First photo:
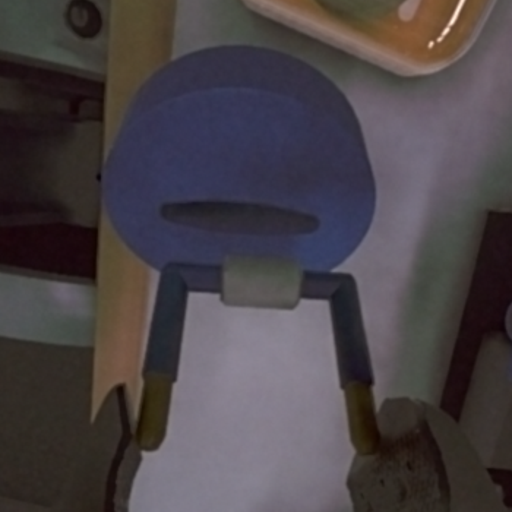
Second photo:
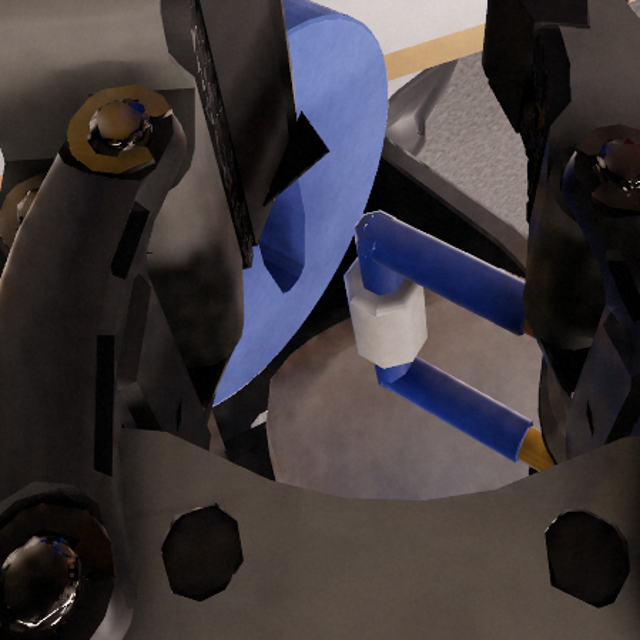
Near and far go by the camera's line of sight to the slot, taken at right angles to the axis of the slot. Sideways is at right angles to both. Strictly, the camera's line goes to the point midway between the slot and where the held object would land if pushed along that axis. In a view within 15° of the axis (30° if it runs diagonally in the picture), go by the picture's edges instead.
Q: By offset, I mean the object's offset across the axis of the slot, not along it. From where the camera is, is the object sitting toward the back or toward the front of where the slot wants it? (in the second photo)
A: front
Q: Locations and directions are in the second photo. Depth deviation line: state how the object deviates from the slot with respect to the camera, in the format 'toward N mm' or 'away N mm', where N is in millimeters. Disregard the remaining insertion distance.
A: toward 12.8 mm
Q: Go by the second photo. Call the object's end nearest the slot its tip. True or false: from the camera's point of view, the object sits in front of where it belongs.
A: True
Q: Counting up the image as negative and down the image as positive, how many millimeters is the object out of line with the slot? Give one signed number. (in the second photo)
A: +8.3 mm
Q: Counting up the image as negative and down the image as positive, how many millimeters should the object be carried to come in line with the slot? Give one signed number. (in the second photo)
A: -8.3 mm
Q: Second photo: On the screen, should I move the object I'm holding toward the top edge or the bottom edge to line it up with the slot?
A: top
